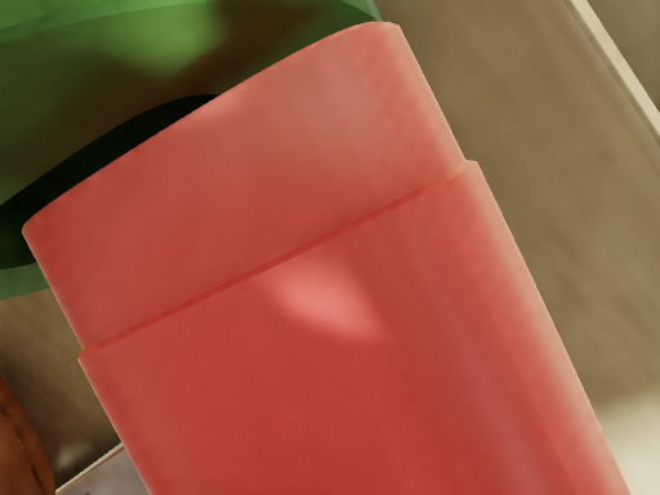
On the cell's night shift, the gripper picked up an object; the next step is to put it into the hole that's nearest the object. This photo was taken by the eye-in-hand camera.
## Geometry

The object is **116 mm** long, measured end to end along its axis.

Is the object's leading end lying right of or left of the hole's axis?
right

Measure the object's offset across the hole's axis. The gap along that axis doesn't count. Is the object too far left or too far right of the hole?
right

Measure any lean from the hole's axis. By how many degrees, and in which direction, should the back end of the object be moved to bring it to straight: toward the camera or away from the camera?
12°, toward the camera

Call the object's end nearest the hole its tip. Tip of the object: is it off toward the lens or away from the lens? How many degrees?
Toward the lens, 12°

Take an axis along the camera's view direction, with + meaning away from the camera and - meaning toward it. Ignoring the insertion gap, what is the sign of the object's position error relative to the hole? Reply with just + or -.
-

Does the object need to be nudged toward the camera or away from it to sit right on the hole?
Away from it
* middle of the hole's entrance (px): (96, 194)
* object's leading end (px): (199, 130)
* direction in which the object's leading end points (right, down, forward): [-0.45, -0.89, -0.06]
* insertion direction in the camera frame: [-0.39, -0.91, 0.16]
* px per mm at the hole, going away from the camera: 2.8
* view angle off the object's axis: 81 deg
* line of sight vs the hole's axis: 71 deg
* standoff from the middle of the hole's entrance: 5.3 mm
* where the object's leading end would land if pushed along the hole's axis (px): (178, 79)
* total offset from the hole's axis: 26.0 mm
